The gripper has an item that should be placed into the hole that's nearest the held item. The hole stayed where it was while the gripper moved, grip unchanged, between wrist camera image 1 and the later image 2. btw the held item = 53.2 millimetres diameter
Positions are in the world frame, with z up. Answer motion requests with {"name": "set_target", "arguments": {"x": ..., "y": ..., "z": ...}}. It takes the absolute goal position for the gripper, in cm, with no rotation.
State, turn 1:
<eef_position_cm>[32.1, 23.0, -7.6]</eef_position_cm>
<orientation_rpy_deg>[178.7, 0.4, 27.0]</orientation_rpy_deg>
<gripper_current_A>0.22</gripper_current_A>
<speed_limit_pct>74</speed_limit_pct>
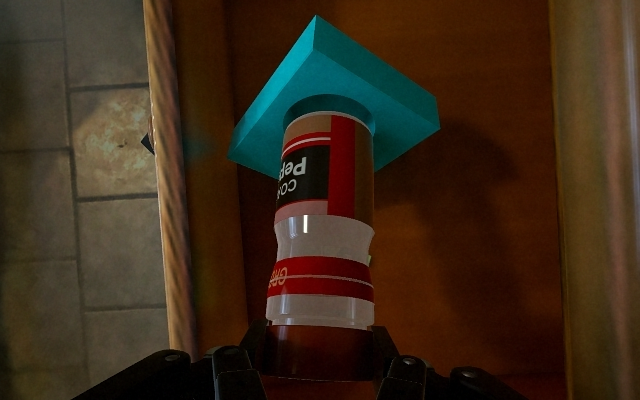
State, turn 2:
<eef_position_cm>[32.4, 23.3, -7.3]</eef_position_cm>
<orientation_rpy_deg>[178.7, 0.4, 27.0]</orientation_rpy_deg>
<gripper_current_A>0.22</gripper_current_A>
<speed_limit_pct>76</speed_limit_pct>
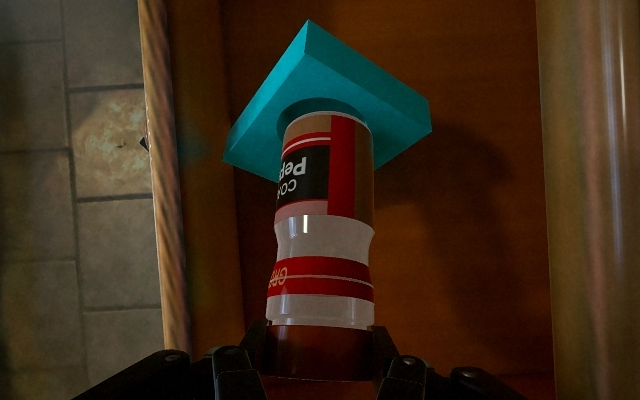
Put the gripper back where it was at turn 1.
{"name": "set_target", "arguments": {"x": 32.1, "y": 23.0, "z": -7.6}}
